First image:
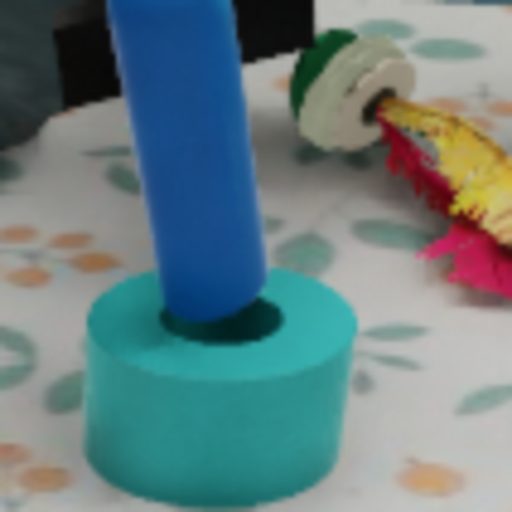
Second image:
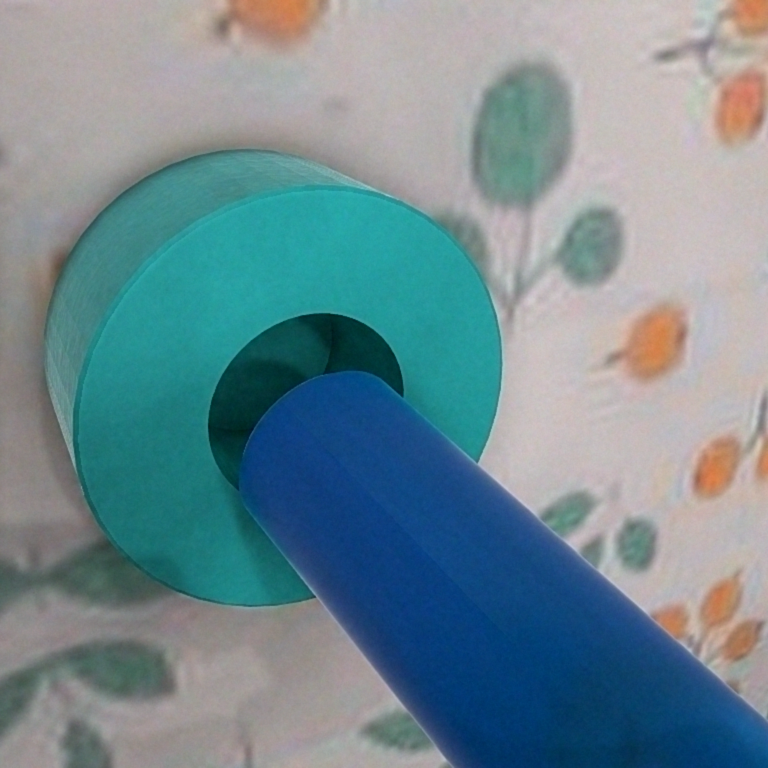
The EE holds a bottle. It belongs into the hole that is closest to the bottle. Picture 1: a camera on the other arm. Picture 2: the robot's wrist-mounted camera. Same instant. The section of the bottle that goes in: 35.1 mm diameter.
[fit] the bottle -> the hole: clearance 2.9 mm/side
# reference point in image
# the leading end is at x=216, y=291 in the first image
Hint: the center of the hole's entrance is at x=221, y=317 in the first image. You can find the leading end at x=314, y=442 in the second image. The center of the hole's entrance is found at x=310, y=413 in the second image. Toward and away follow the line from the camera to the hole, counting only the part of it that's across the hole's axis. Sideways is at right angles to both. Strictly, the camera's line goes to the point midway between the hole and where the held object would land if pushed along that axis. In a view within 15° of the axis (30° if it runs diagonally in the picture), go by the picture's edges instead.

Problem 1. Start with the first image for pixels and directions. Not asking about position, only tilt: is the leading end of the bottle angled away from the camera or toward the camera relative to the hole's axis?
away
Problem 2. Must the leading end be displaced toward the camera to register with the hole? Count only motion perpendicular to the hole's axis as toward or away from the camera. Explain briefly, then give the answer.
The first image: leading end at x=216, y=291, hole at x=221, y=317
The second image: leading end at x=314, y=442, hole at x=310, y=413
Let g be the gap along the axis, d the offset away from the first image's camera, and s the offset to the right in the first image
s ≈ -2.4 mm
In the first image it looks 7.5 mm out along the axis: 0.92 g + 0.38 d = 7.5
In the second image it looks -3.2 mm across the axis (right is positive): -0.87 d + 0.5 s = -3.2
Solving: g = 7.2 mm, d = 2.3 mm
=> yes
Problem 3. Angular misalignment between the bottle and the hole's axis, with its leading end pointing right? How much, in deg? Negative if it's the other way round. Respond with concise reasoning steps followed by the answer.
Leading end at x=216, y=291
50 mm back along its center line: x=190, y=133
If it were straight, that would be at x=230, y=115
The difference has a component of 38.9 px left
At about 3.28 px/mm, that's 38.9 / 3.28 = 11.9 mm
Its rear end leans asin(11.9 / 50) = 14° that way, so its leading end points right
=> 14
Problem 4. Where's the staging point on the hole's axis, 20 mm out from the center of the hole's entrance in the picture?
x=227, y=251
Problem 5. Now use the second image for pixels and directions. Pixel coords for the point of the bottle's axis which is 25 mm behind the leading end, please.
x=391, y=524
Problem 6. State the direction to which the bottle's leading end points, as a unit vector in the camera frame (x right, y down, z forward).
[-0.58, -0.52, 0.63]
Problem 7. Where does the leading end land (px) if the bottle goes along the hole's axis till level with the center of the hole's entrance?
x=300, y=427
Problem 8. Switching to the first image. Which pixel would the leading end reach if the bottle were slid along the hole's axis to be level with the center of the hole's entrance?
x=214, y=314
